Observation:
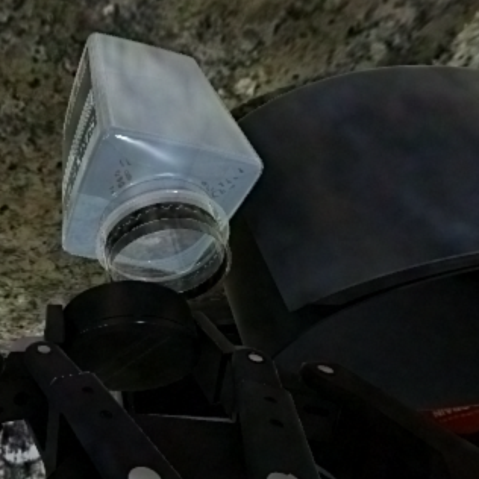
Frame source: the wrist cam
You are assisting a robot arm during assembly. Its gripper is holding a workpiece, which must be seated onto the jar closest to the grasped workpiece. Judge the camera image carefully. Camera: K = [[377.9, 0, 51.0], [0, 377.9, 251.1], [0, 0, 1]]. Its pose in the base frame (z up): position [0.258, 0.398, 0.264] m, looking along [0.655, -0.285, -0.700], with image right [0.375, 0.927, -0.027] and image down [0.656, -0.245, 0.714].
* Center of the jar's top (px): (167, 271)
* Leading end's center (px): (124, 320)
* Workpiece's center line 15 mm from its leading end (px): (128, 352)
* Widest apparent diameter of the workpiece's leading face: 131 px
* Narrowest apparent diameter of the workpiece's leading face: 73 px
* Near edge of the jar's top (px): (162, 226)
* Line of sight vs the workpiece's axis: 56°
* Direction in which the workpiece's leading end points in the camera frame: [0.03, -0.71, 0.70]
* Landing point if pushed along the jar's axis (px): (122, 304)
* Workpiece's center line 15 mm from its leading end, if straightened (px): (128, 352)
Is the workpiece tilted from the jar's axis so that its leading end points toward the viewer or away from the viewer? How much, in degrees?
0°
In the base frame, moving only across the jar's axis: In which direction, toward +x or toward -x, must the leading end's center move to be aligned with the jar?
-x
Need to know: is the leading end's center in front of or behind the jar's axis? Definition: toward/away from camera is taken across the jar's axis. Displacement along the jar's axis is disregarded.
Behind
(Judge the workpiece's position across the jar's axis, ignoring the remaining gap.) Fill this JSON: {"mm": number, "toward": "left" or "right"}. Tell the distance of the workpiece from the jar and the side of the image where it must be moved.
{"mm": 20.7, "toward": "right"}
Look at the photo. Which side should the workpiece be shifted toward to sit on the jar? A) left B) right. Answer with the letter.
B
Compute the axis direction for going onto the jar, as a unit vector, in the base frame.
[0.00, 0.00, -1.00]
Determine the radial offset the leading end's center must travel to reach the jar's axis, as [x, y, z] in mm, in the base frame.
[-15.4, 22.4, 0.0]
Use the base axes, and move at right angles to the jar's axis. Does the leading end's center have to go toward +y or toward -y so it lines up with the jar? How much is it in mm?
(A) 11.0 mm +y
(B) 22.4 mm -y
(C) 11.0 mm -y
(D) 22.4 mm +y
D
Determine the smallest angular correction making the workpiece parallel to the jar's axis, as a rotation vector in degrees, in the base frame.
[0, 0, 0]
